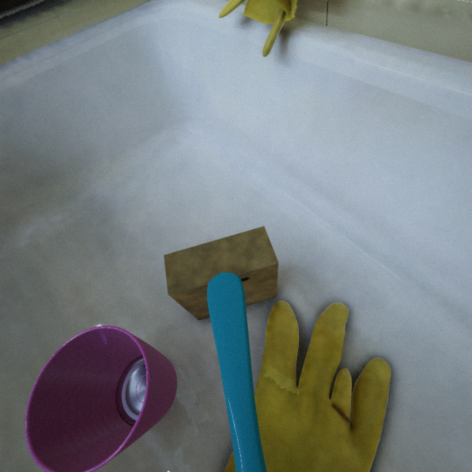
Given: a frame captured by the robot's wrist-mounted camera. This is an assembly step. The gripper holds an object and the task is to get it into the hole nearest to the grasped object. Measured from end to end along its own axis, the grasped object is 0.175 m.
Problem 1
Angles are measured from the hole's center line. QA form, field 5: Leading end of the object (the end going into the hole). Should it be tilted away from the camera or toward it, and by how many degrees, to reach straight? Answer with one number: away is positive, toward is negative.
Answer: -14°
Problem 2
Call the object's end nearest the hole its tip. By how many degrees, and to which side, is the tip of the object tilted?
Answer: 4° to the right
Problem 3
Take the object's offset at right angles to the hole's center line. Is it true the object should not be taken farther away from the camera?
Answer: No
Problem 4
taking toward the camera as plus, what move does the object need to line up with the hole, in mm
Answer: -23.5 mm
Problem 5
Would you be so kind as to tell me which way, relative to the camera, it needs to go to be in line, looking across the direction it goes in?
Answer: Away from the camera
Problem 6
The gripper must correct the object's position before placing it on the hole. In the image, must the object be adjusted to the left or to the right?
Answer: To the right
